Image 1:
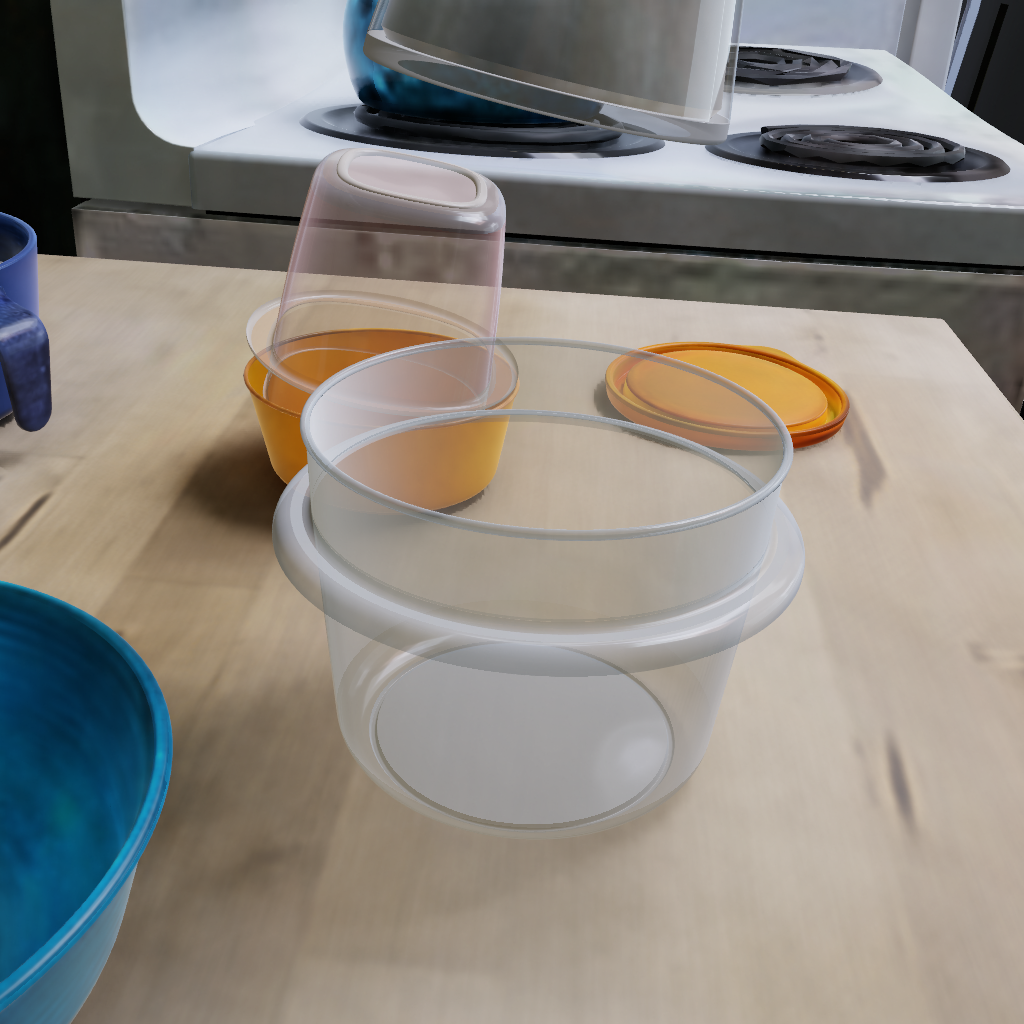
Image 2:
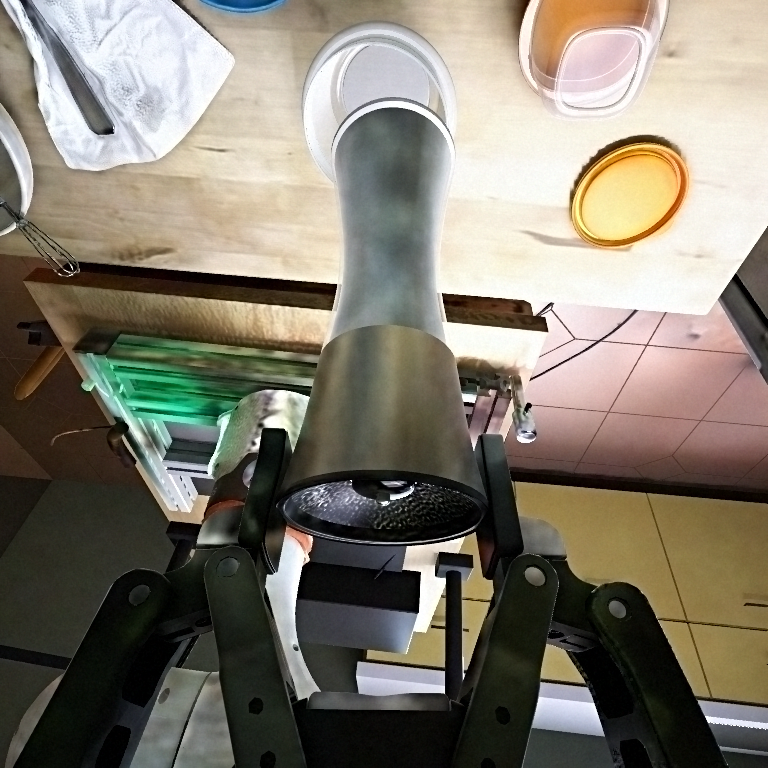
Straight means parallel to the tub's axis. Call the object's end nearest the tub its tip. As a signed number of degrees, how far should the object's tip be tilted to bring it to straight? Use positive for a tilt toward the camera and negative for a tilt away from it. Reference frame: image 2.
-8°
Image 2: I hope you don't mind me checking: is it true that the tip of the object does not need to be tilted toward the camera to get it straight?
Yes
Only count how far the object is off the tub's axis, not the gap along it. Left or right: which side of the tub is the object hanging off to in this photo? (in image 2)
right
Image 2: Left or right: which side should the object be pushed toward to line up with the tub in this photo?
left
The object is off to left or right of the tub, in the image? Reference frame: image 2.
Right
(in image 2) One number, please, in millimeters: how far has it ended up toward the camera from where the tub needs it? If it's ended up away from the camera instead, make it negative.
+7.6 mm
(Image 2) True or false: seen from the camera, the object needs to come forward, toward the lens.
False
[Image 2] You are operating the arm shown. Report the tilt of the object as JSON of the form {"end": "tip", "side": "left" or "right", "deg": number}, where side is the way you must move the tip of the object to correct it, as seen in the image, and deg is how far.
{"end": "tip", "side": "right", "deg": 6}
